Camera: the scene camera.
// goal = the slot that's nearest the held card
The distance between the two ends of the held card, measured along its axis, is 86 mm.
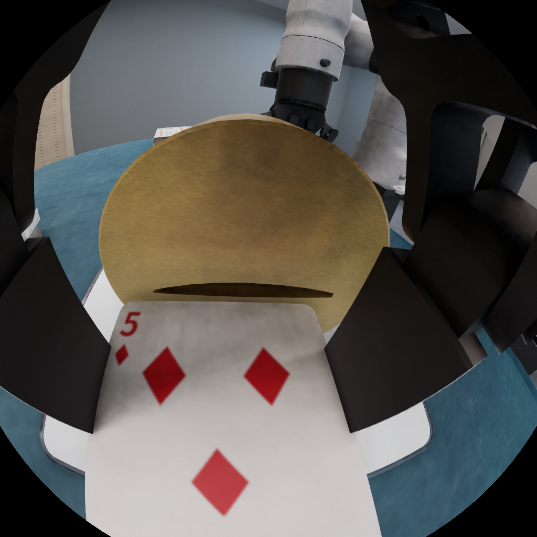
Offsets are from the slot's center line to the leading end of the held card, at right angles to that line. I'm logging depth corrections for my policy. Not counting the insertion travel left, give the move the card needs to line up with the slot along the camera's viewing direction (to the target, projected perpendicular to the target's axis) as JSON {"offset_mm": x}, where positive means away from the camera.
{"offset_mm": 2.9}

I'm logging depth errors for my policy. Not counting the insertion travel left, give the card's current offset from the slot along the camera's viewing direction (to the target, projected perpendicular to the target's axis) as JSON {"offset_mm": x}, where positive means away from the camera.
{"offset_mm": -2.9}

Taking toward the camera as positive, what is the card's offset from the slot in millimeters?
2.9 mm

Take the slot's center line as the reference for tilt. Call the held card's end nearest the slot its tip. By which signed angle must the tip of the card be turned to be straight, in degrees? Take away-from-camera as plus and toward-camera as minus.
-3°

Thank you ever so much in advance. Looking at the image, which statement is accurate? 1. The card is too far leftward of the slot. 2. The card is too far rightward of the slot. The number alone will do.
1

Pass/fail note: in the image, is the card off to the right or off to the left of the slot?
Off to the left

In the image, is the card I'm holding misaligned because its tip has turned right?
No

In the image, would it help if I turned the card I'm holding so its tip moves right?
Yes
